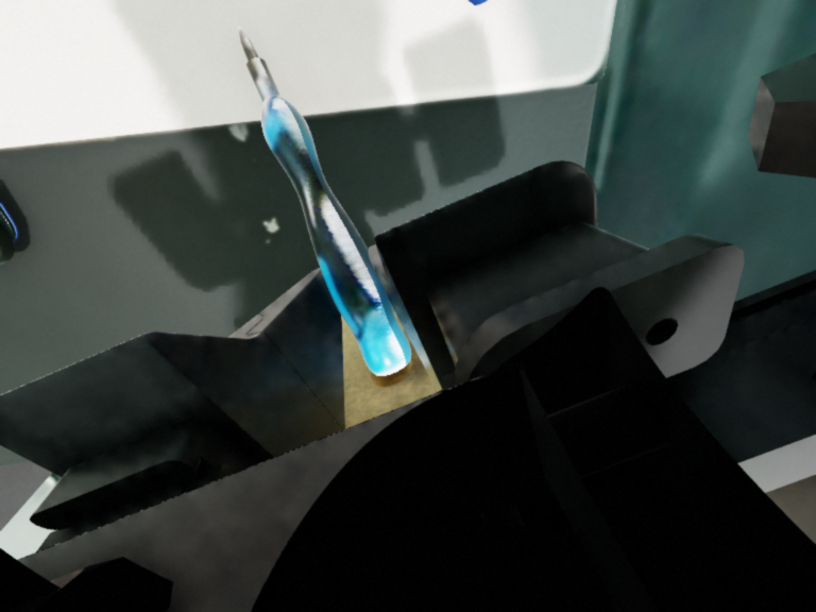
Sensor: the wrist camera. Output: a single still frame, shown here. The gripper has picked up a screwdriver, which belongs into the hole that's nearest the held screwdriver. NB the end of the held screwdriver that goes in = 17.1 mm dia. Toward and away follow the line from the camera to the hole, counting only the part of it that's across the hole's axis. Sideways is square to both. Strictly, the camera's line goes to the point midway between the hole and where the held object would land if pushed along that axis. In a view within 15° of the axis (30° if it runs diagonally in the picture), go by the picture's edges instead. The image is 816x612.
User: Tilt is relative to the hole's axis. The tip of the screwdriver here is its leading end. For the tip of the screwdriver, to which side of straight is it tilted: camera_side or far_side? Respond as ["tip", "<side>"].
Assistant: ["tip", "camera_side"]
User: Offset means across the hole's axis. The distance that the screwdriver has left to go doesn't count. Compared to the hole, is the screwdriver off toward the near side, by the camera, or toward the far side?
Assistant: Toward the near side, 9 mm.
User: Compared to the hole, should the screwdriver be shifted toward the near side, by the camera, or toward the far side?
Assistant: Toward the far side, 9 mm.
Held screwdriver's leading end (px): (394,368)
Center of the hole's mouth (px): (390,369)
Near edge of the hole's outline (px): (398,382)
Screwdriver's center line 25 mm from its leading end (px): (366,306)
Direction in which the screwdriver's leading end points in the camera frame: [0.39, 0.91, 0.14]
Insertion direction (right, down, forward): [0.35, 0.79, 0.50]
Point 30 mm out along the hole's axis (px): (358,310)
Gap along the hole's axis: 6 mm
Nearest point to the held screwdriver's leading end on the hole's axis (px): (384,357)
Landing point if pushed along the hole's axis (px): (400,380)
